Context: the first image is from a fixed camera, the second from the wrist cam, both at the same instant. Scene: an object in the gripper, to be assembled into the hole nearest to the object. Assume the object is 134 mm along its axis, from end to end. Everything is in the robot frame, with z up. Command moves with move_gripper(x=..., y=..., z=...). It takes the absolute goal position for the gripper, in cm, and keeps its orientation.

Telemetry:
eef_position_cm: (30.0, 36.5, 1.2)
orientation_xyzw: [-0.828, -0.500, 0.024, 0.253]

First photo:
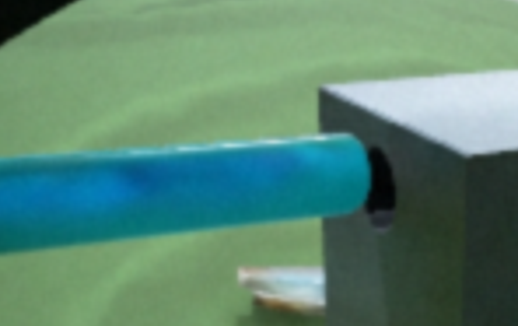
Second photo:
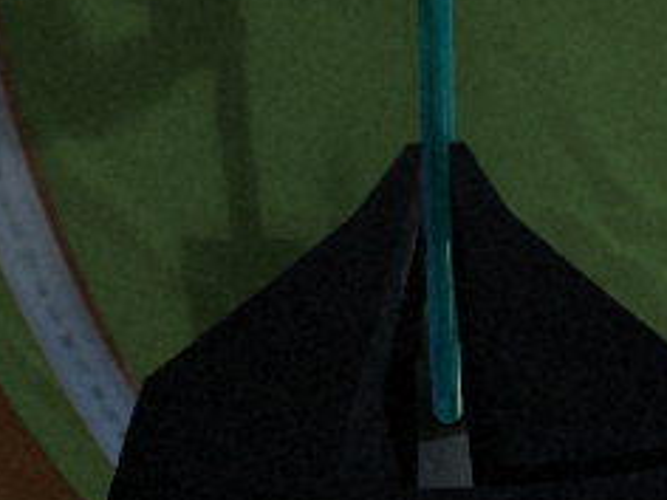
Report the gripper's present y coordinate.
36.5 cm
